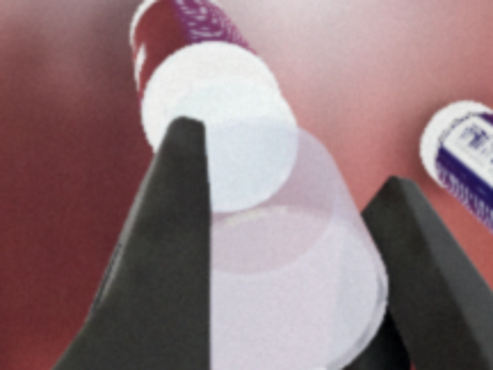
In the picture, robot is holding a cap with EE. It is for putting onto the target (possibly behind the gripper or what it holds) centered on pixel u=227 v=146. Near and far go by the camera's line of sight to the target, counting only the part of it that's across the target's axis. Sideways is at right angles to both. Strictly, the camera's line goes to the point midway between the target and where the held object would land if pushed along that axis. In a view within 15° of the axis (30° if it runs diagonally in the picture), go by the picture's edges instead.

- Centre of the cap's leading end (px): (249, 202)
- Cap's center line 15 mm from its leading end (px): (264, 261)
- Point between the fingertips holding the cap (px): (279, 176)
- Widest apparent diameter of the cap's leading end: 187 px
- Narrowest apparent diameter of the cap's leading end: 162 px
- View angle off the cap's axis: 29°
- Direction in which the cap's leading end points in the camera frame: [-0.19, -0.25, 0.95]
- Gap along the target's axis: 19.0 mm
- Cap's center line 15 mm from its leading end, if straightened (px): (270, 249)
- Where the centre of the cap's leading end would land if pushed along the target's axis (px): (229, 155)
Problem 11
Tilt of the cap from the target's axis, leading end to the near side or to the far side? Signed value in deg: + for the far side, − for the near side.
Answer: -5
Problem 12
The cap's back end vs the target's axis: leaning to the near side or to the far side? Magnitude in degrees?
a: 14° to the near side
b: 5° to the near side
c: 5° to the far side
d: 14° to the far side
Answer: c
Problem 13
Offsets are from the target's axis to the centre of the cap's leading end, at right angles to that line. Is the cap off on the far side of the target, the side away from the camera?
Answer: Yes
